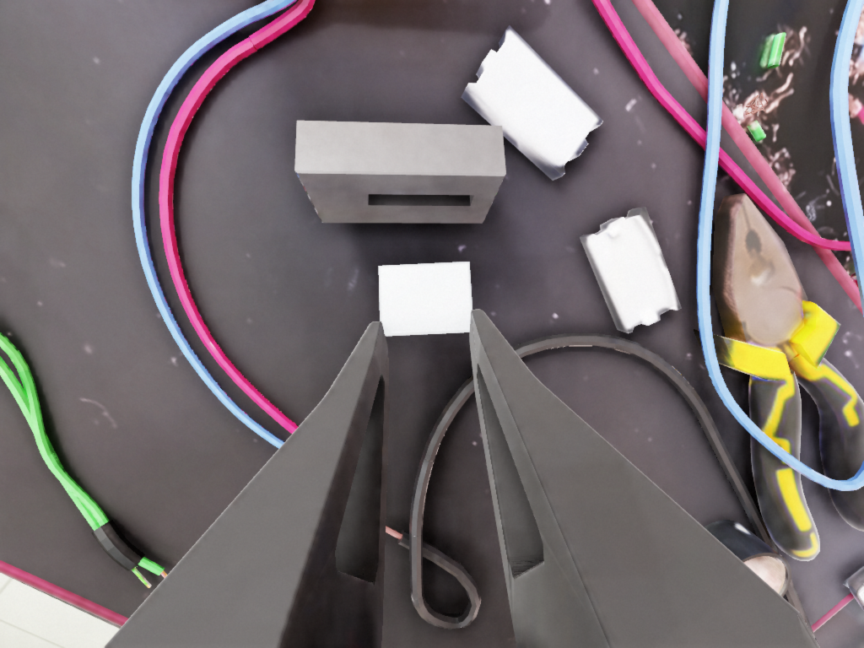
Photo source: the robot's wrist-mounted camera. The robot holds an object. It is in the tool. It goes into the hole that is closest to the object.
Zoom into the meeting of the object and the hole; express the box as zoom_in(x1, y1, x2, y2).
zoom_in(340, 150, 530, 340)
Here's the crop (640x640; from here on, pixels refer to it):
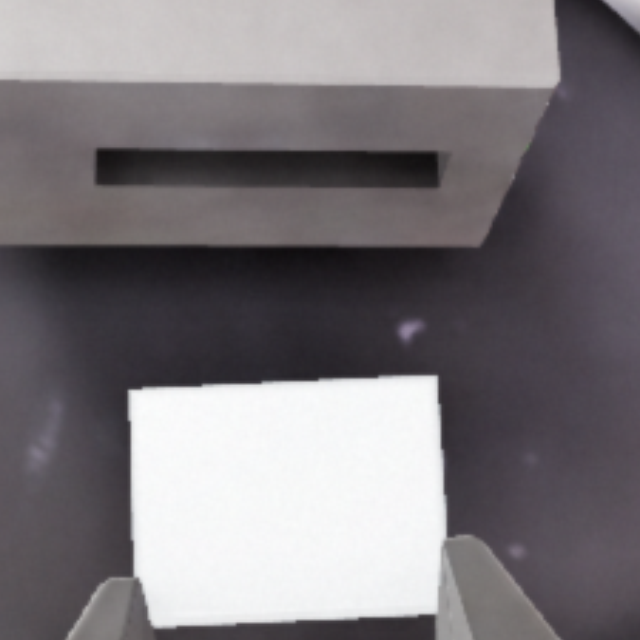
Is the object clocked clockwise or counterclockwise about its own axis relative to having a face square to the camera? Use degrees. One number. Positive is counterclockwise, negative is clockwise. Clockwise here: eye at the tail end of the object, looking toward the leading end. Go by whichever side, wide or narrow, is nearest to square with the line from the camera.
1
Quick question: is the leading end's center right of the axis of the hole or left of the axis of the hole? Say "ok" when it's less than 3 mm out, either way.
ok
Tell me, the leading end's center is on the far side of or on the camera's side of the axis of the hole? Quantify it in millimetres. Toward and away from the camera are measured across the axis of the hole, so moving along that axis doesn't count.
6.8 mm to the far side
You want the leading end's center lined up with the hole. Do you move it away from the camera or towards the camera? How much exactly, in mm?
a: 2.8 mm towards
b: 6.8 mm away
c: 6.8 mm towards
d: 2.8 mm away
c
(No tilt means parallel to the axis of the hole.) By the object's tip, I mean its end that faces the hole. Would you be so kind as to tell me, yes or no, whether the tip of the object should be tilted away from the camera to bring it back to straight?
Yes
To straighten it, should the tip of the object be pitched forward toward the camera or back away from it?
The tip should be pitched back away from the camera.
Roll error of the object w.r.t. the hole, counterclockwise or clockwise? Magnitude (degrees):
5 degrees counterclockwise
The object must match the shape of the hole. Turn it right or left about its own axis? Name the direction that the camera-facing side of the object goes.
right
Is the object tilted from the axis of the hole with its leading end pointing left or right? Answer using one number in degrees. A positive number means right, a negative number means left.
-1
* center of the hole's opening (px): [270, 169]
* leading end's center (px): [283, 386]
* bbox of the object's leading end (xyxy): [129, 375, 436, 398]
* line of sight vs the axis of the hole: 60 degrees
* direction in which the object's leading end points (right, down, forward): [-0.05, -0.99, 0.14]
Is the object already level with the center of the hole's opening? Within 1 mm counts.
no
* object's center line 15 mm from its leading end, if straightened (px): [288, 548]
